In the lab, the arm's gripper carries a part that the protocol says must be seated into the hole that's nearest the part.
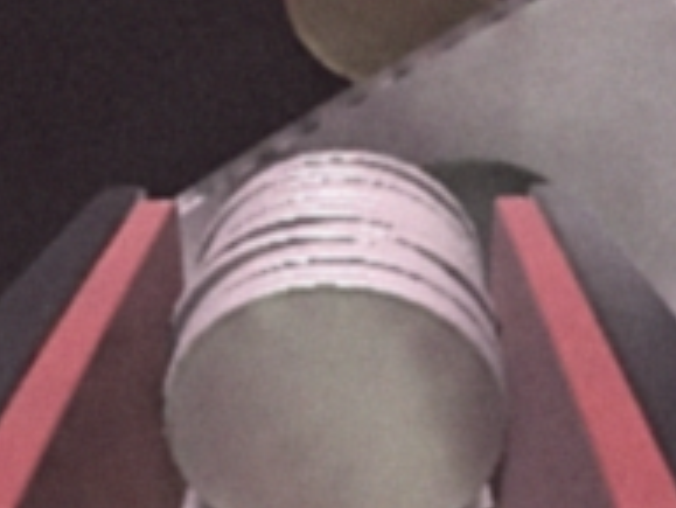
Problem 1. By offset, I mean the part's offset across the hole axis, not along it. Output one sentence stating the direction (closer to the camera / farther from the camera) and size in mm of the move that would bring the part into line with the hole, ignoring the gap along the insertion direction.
Move it 6 mm farther from the camera.
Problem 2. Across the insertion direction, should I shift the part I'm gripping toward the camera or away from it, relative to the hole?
I should shift it away from the camera.
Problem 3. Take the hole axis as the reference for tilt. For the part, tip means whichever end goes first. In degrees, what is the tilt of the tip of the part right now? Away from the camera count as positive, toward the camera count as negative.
-12°
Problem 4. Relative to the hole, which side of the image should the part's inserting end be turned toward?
Left
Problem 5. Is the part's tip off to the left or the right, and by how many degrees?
The right, 3°
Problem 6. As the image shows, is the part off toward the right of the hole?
No
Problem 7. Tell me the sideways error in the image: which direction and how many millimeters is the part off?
Left, 12 mm
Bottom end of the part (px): [340, 279]
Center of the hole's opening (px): [471, 295]
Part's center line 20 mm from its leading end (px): [332, 420]
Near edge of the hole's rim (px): [451, 156]
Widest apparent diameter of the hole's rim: 279 px
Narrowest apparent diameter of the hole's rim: 259 px
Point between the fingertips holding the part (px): [337, 324]
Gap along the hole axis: 7 mm
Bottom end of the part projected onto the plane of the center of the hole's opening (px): [341, 257]
